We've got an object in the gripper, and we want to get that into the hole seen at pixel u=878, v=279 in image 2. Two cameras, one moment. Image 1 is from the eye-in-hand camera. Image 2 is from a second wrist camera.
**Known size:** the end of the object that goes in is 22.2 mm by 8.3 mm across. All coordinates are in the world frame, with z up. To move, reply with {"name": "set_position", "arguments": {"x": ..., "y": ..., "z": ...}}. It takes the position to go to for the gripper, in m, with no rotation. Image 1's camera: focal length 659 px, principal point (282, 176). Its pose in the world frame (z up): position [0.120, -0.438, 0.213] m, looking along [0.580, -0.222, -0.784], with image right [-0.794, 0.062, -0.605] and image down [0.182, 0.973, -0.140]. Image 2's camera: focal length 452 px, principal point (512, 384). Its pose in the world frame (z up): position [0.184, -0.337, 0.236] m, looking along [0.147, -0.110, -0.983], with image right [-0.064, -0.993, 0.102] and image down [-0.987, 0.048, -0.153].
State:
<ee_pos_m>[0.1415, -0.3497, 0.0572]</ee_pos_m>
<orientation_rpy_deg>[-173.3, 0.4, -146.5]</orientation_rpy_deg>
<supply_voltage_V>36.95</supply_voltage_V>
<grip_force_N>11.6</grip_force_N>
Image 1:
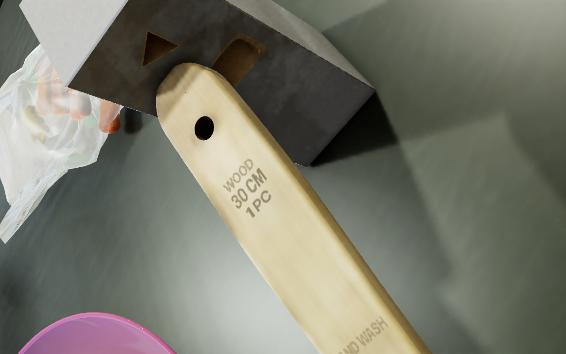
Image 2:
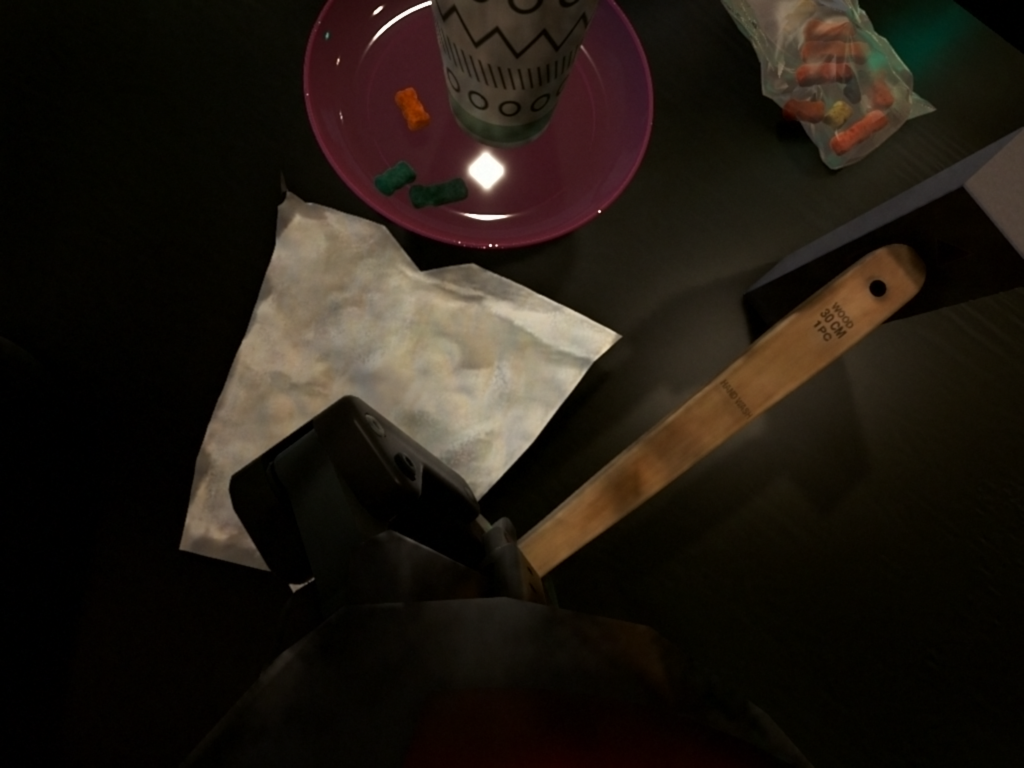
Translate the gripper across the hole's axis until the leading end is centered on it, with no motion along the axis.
{"name": "set_position", "arguments": {"x": 0.1385, "y": -0.3519, "z": 0.0380}}
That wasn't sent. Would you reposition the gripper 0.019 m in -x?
{"name": "set_position", "arguments": {"x": 0.1225, "y": -0.3497, "z": 0.0572}}
